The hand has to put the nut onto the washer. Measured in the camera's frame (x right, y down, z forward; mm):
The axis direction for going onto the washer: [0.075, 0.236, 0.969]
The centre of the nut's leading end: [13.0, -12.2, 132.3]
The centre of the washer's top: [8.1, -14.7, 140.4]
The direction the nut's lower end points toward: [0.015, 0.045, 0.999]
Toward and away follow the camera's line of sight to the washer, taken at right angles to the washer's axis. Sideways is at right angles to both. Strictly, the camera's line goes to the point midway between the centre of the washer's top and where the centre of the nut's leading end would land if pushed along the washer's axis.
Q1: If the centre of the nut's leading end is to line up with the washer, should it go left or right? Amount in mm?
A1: 5.6 mm left
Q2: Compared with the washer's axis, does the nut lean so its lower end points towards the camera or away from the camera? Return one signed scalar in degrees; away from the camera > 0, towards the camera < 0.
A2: +11
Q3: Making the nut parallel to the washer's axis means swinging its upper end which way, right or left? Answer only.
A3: left
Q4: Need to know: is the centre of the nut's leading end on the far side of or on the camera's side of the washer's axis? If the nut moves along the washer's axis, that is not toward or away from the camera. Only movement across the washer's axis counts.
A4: camera's side
